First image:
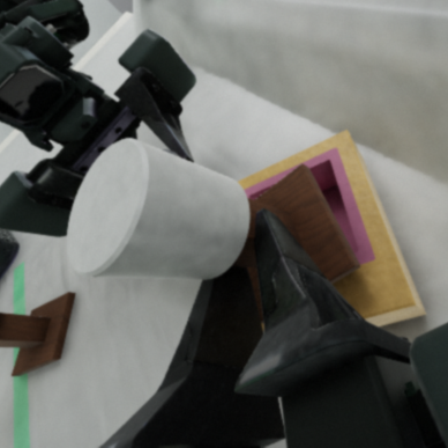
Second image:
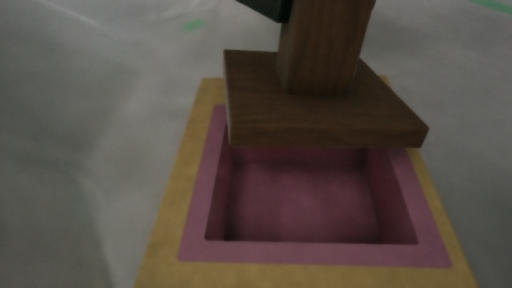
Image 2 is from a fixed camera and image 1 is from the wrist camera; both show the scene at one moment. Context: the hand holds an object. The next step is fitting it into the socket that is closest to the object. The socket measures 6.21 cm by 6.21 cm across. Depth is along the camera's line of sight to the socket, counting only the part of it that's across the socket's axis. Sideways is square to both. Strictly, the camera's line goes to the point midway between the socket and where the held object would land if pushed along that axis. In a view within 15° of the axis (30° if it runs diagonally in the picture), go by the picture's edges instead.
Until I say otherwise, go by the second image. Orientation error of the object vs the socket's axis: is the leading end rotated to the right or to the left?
Left
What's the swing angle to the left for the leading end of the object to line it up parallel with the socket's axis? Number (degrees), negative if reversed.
-7
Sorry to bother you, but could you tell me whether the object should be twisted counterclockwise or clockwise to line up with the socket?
Clockwise
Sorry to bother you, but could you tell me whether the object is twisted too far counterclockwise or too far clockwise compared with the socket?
Counterclockwise
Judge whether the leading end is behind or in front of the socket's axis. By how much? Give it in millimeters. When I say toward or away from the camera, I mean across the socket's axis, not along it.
Behind, 19.0 mm
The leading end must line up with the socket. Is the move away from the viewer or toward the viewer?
Toward
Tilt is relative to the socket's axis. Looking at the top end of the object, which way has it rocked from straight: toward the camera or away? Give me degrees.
Away from the camera, 9°
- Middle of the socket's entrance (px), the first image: (295, 219)
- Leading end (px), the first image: (288, 241)
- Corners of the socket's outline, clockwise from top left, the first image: (249, 195), (329, 159), (358, 251), (258, 285)
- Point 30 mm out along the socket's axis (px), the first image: (270, 199)
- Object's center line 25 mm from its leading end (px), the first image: (258, 235)
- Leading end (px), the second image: (306, 101)
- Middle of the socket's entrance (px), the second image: (303, 165)
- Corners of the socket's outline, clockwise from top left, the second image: (227, 113), (374, 112), (419, 244), (203, 240)
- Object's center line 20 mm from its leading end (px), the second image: (316, 48)
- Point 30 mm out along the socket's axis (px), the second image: (308, 95)
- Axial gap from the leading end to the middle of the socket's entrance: 14.3 mm
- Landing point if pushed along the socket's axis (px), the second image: (304, 131)
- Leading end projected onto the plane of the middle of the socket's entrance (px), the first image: (299, 249)
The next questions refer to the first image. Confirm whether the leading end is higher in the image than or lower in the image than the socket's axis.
Lower
